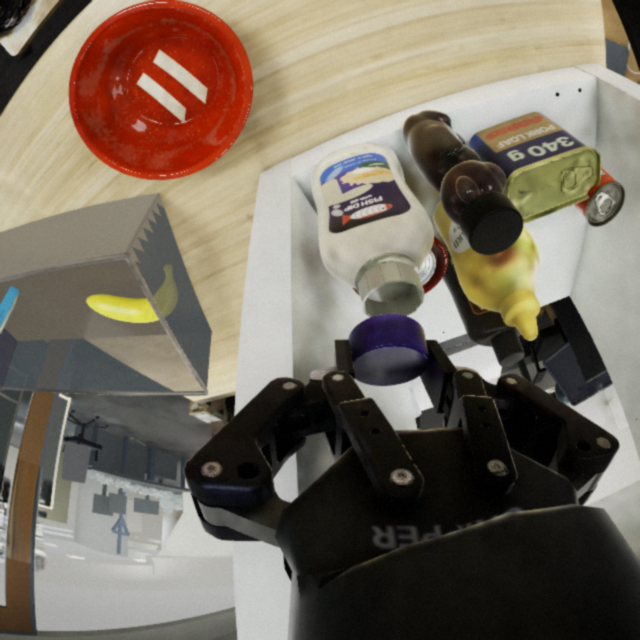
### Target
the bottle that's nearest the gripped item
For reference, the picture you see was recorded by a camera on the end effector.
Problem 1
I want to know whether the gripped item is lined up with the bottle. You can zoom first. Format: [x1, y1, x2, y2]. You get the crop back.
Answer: [300, 230, 450, 380]
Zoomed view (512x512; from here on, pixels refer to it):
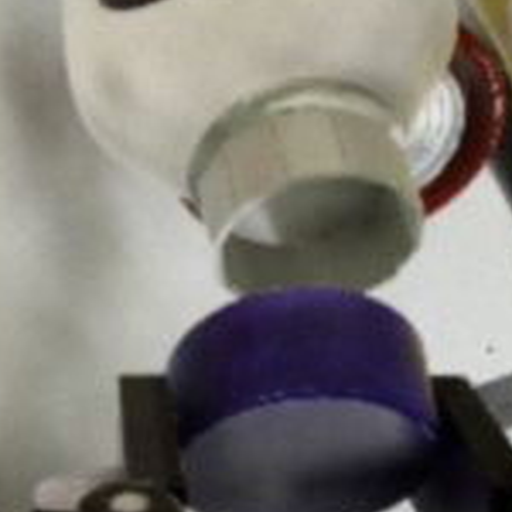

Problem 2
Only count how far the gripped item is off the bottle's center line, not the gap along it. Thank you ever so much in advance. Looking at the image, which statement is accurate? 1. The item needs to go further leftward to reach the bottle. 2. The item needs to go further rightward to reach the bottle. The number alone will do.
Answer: 2

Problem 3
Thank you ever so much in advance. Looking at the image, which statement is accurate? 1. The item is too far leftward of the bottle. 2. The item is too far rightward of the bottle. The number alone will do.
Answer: 1

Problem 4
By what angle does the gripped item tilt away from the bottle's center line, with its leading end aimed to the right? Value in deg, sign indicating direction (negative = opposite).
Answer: 4.6

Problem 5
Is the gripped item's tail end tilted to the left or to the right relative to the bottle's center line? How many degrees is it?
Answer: Left, 4.6°

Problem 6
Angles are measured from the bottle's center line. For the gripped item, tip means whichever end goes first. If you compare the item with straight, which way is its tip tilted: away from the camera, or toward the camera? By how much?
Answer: Away from the camera, 3.6 degrees

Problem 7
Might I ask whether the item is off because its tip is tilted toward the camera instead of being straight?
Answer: No

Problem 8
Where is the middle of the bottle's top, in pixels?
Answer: [319, 246]

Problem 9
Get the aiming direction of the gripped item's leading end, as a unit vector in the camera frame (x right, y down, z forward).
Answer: [0.02, -0.79, 0.62]

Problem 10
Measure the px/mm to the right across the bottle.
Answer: 6.1

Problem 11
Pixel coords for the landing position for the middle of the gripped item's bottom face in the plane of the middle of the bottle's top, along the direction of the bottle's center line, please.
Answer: [266, 255]

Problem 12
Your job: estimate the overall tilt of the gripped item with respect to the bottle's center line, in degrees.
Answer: 5.8°
